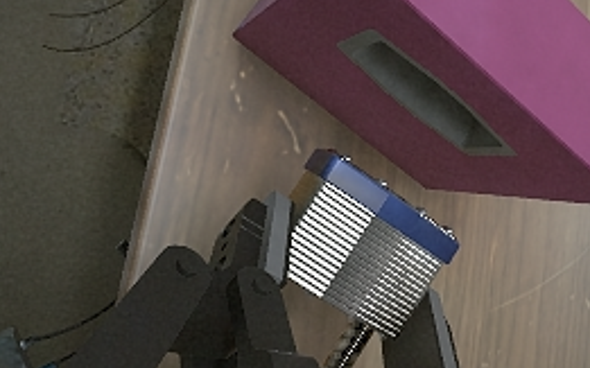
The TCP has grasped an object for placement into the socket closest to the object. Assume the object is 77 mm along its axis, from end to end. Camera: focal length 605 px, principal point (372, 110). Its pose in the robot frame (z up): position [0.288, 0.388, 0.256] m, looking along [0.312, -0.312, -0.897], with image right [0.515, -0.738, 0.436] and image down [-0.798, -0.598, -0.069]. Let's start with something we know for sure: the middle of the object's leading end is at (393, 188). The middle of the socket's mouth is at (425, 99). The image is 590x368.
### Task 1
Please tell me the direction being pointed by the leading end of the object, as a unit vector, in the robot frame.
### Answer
[0.99, 0.03, 0.15]
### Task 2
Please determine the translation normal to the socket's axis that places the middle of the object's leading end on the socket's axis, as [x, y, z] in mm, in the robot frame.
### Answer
[0.0, 5.5, -2.4]
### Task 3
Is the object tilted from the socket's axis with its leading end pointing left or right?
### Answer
Right
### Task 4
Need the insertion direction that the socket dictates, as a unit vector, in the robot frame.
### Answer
[1.00, 0.00, 0.00]
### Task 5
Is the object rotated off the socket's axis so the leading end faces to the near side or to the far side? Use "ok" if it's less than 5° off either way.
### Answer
Near side
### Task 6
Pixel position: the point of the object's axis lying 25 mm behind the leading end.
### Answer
(348, 256)
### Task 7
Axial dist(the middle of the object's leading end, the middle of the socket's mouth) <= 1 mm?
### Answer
No
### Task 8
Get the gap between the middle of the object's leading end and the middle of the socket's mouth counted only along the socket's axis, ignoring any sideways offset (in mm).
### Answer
31.7
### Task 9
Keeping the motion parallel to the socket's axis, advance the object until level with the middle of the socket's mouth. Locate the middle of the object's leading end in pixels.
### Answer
(441, 108)
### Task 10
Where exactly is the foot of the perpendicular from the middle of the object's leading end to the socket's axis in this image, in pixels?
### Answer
(376, 179)
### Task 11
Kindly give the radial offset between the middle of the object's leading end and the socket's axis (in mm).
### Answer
6.0
